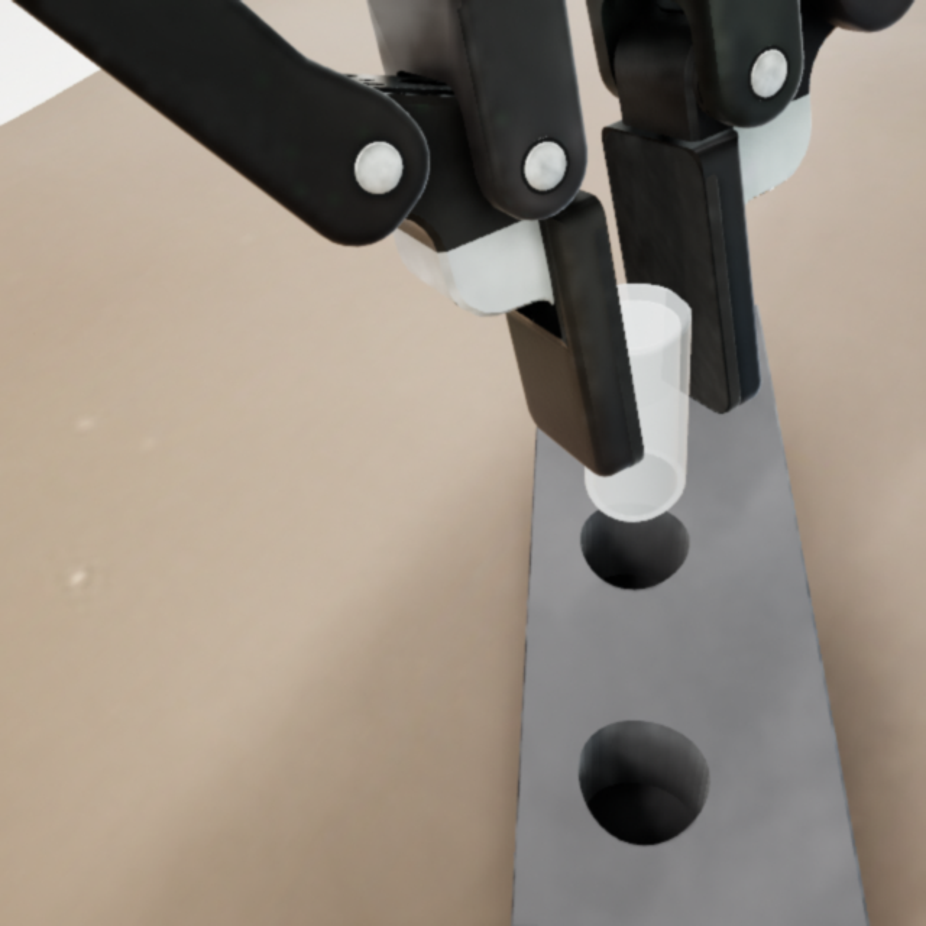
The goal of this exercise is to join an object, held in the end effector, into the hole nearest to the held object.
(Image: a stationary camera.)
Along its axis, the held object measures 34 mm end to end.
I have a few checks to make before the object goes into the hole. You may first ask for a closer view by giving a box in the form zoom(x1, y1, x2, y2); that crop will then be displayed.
zoom(310, 230, 770, 690)
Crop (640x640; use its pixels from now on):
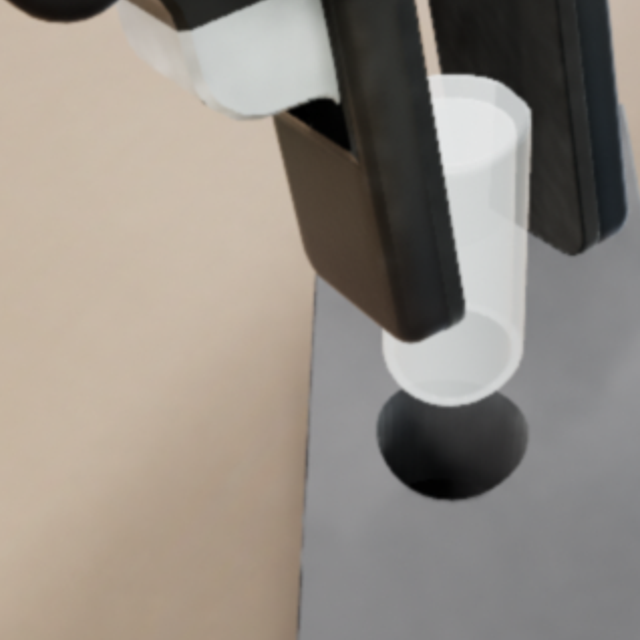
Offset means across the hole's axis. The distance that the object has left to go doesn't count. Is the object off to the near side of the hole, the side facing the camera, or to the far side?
far
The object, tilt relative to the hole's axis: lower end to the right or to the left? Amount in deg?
right, 1°
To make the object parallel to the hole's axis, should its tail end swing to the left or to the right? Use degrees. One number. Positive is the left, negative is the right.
-1
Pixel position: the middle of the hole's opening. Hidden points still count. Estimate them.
(450, 436)
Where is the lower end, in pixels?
(451, 350)
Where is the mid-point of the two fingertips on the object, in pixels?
(468, 252)
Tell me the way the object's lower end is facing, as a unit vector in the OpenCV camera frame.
[0.12, 0.66, 0.74]
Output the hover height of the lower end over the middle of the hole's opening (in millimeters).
9.7 mm
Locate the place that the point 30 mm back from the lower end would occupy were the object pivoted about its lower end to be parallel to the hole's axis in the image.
(459, 150)
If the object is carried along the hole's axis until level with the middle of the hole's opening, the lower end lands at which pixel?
(449, 403)
